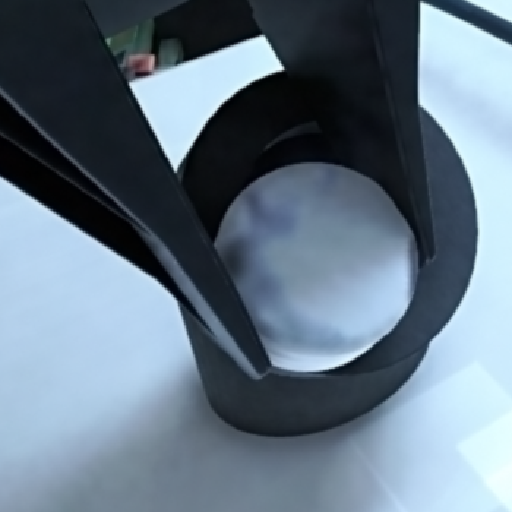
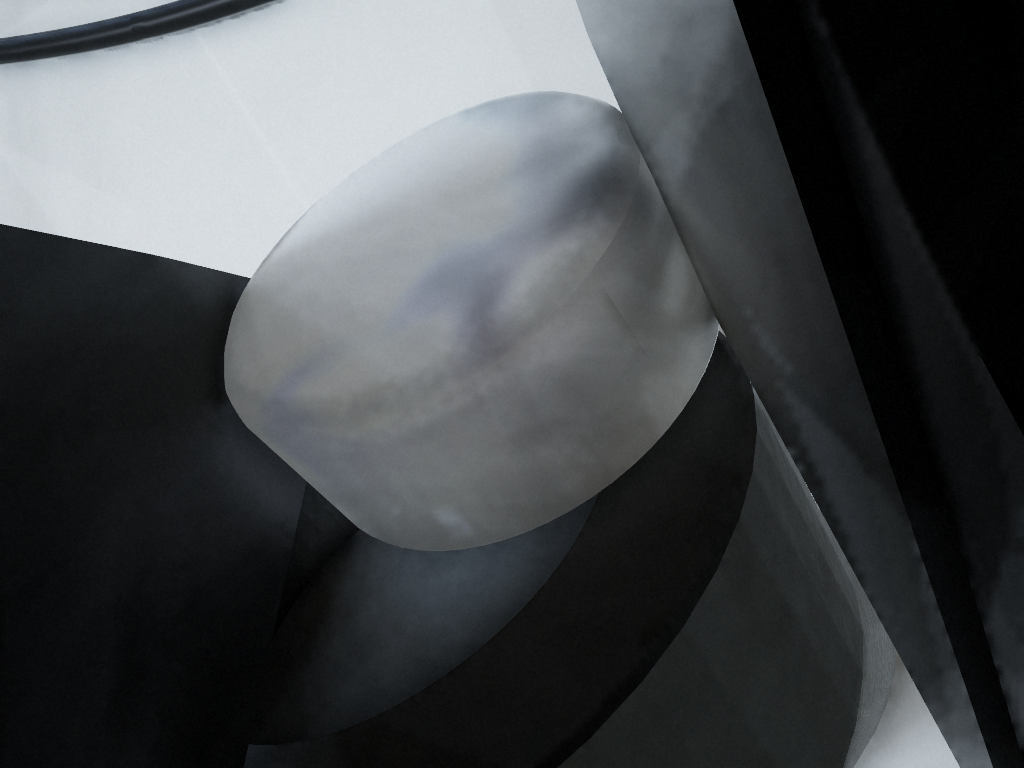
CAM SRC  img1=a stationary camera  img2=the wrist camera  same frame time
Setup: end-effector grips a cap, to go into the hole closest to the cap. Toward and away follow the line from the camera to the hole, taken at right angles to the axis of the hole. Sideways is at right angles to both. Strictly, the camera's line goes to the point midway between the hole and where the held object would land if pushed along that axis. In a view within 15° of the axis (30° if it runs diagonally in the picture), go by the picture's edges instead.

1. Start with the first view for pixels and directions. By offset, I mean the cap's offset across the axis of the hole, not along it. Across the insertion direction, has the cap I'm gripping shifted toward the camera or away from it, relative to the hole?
It has shifted toward the camera.
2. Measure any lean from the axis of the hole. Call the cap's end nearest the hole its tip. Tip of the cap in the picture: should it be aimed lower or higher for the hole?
higher
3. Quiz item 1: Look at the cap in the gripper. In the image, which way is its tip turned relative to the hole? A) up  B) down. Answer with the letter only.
B
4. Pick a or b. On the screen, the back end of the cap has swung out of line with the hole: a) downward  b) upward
b
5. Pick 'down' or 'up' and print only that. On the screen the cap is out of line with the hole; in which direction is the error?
down
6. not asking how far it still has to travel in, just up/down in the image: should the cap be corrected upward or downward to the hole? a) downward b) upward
b
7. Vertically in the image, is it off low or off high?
Low
